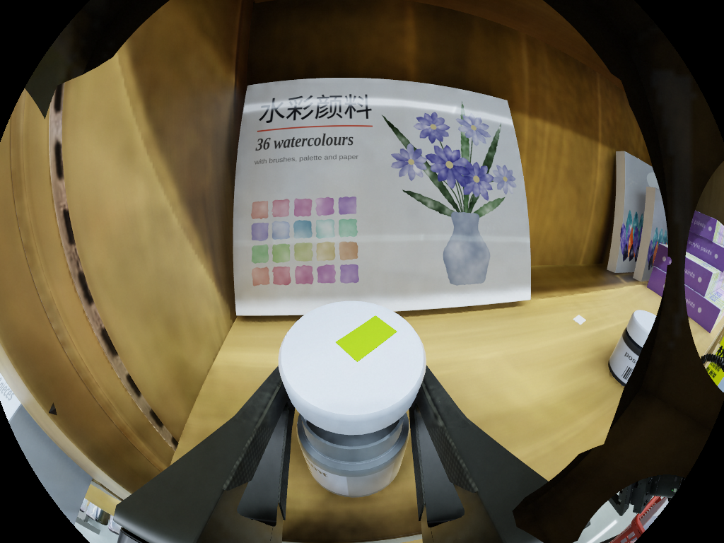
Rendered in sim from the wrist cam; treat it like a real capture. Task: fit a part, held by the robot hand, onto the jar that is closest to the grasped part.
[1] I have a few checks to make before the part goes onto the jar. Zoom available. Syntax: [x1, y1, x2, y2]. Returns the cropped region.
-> [230, 280, 460, 510]
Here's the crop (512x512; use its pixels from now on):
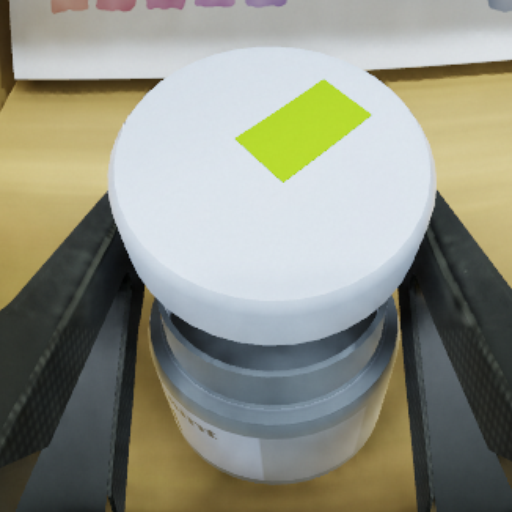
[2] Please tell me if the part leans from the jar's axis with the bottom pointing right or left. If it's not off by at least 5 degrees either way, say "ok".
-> ok
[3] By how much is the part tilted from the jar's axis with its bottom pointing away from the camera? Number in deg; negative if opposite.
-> 12
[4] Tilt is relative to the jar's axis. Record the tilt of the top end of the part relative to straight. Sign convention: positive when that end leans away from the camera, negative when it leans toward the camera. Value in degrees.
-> -12°
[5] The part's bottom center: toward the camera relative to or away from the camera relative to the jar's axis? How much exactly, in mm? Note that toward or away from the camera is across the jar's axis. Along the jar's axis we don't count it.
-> Away, 0.7 mm
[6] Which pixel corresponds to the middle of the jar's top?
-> (272, 275)
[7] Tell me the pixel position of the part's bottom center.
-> (271, 207)
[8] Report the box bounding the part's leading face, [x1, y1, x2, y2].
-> [123, 98, 419, 347]
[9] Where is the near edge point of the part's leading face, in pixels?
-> (275, 347)
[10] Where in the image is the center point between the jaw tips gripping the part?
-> (271, 210)
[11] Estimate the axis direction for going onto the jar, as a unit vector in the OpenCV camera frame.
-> [-0.01, 0.91, 0.40]
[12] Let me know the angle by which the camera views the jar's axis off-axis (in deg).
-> 38 degrees
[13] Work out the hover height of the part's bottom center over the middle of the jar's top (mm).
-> 17.0 mm
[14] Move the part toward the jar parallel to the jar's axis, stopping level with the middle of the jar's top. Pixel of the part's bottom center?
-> (273, 272)
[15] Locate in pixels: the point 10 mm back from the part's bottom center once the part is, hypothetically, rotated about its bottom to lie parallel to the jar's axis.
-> (270, 159)
